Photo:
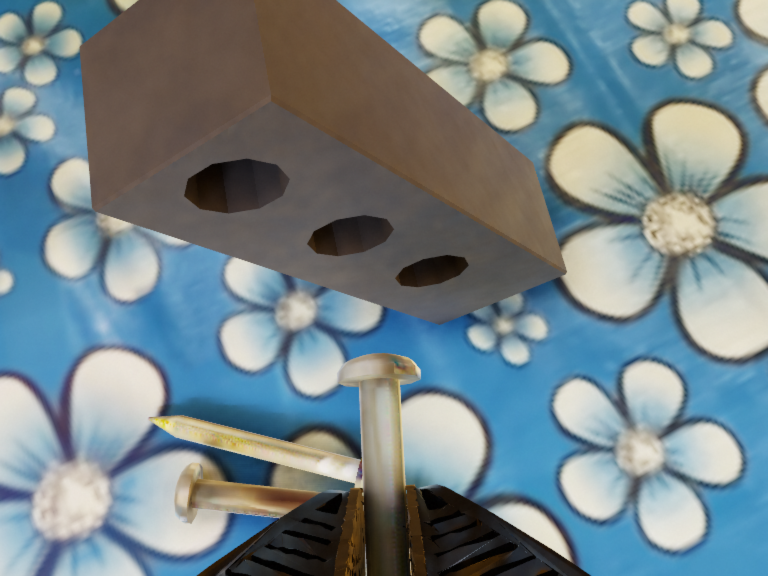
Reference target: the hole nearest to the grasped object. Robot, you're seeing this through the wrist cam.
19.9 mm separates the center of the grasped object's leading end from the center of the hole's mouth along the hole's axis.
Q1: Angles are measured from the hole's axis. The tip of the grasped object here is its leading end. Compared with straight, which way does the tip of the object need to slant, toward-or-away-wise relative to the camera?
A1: Away from the camera
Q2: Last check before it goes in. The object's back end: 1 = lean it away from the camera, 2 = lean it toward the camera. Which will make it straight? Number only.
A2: 2
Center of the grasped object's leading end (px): (378, 356)
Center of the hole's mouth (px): (350, 236)
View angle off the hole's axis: 65°
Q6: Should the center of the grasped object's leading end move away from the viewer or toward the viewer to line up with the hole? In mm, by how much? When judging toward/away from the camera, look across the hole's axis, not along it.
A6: 2.0 mm away
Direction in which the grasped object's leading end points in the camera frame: [-0.05, -0.96, 0.28]
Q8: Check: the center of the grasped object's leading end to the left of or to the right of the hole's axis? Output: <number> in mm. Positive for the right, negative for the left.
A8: 0.3
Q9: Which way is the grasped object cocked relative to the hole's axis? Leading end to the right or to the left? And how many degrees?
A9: 9° right
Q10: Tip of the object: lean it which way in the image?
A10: Left
